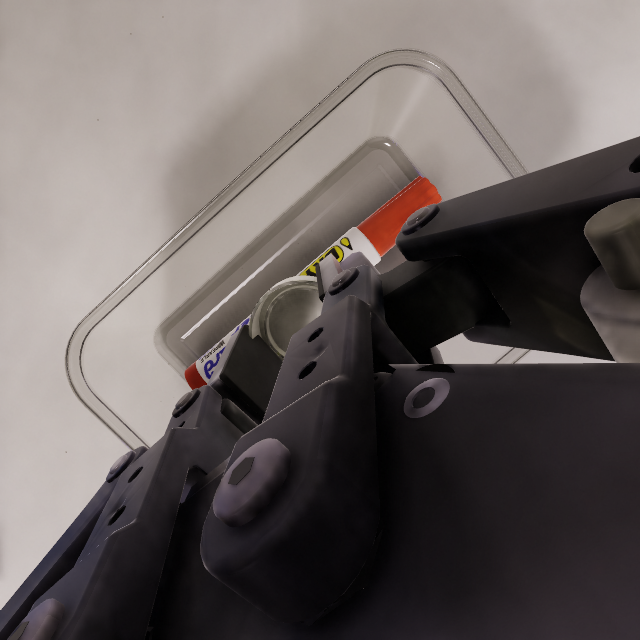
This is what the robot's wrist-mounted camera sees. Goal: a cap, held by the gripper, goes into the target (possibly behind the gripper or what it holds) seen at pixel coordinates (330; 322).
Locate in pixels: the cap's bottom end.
(304, 323)
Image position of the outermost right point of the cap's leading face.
(353, 324)
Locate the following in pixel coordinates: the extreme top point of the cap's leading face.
(304, 275)
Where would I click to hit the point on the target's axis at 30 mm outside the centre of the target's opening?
(338, 339)
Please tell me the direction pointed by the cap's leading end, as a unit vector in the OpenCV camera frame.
[0.03, -0.27, 0.96]
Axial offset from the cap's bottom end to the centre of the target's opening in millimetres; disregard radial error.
Can't tell exactly when looking along the axis: about 1 to 17 mm. A look from the side would help.
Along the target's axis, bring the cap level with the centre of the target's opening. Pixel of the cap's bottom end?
(304, 320)
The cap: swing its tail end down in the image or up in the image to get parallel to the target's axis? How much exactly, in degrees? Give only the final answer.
Up, 7 deg
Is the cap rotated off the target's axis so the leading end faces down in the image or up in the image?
Up
